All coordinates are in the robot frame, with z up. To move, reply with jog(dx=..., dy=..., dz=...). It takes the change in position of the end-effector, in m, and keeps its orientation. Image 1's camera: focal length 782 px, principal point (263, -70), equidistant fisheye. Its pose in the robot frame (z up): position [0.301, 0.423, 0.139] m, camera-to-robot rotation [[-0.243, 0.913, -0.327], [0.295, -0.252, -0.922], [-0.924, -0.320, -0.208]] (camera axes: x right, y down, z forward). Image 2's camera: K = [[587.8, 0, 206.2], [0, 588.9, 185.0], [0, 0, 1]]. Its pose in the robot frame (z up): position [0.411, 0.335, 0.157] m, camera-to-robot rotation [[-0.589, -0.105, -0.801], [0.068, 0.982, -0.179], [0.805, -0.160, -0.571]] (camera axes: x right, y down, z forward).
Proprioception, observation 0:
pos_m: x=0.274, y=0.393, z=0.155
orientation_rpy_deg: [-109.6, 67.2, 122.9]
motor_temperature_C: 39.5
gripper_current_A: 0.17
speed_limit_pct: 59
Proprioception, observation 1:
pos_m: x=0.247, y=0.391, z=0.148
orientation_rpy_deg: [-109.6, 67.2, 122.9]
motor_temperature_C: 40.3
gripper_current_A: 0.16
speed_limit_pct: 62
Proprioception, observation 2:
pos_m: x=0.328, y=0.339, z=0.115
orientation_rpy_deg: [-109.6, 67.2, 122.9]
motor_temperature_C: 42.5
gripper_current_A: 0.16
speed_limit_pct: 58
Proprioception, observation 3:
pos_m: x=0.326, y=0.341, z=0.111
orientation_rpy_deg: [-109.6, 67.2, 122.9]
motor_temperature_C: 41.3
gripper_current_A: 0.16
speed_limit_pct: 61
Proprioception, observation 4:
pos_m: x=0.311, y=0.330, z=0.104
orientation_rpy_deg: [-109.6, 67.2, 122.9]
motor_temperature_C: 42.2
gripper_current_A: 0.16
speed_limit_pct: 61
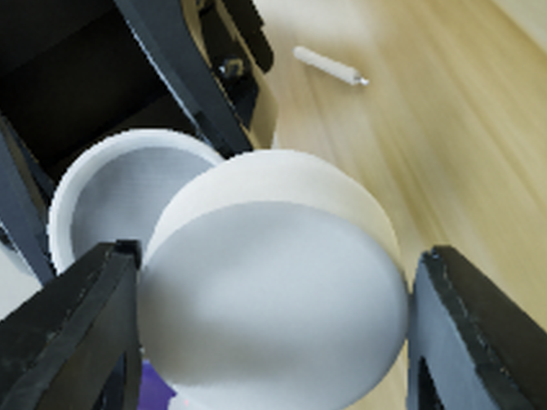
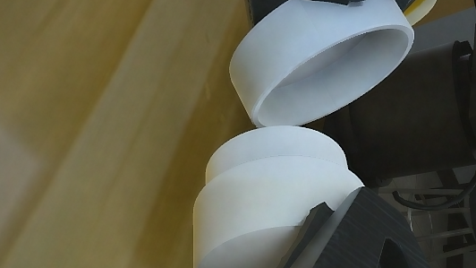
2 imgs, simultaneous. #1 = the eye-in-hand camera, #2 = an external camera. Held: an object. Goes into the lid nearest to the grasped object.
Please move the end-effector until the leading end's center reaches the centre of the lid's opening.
jog(dx=0.004, dy=-0.014, dz=0.016)
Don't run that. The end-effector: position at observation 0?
x=0.274, y=0.393, z=0.155
